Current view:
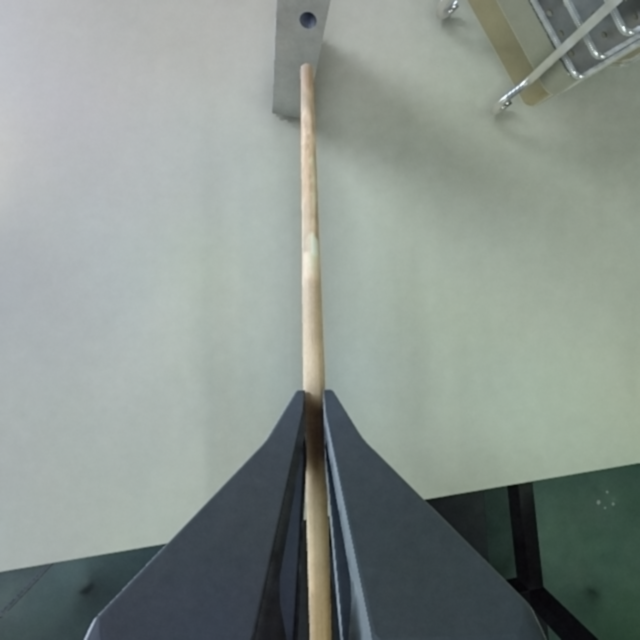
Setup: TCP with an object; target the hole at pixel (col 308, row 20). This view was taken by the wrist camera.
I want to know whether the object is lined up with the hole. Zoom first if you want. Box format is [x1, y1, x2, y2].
[250, 0, 420, 170]
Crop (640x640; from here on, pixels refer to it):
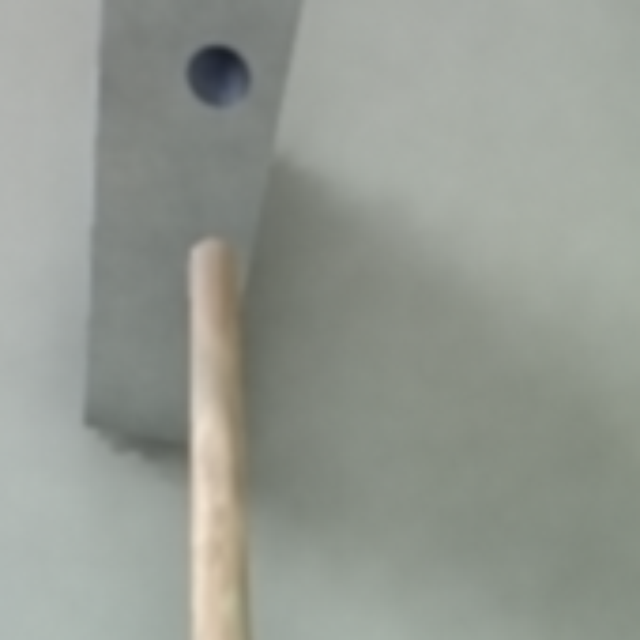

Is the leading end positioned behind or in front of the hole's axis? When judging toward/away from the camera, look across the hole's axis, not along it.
behind

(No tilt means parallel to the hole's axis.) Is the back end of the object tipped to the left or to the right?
right

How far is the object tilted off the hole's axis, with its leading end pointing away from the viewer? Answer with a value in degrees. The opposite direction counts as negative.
-1
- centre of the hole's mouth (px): [218, 76]
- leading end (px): [213, 255]
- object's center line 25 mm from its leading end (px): [220, 521]
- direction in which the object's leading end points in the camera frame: [-0.03, -1.00, 0.00]
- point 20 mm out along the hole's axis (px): [209, 304]
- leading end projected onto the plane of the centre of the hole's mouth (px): [217, 169]
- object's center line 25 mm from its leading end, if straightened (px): [203, 518]
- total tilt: 4 deg
